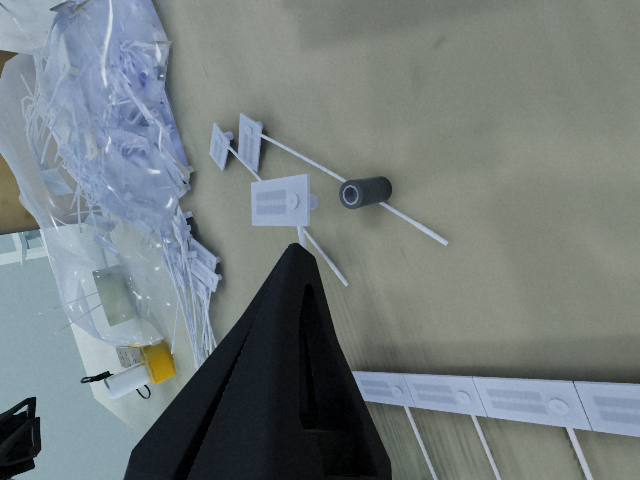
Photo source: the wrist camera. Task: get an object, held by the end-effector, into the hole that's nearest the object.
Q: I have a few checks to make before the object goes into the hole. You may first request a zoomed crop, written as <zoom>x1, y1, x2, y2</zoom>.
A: <zoom>280, 160, 380, 260</zoom>
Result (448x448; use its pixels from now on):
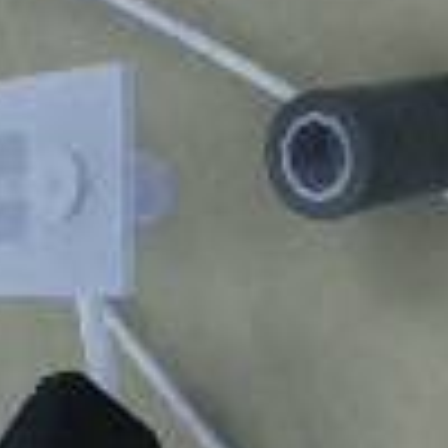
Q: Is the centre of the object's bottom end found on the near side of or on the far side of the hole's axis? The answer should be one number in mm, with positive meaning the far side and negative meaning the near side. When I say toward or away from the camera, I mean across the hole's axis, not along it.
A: -0.2
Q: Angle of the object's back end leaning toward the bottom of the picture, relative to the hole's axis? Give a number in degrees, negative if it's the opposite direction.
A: -10
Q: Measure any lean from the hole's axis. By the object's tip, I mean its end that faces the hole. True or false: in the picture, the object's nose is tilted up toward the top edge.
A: False
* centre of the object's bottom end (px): [148, 188]
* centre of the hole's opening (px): [316, 157]
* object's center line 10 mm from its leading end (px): [69, 184]
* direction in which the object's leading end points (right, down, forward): [0.70, -0.05, 0.71]
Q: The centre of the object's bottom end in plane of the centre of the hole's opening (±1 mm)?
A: no
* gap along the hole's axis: 27.1 mm
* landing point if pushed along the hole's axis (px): [317, 156]
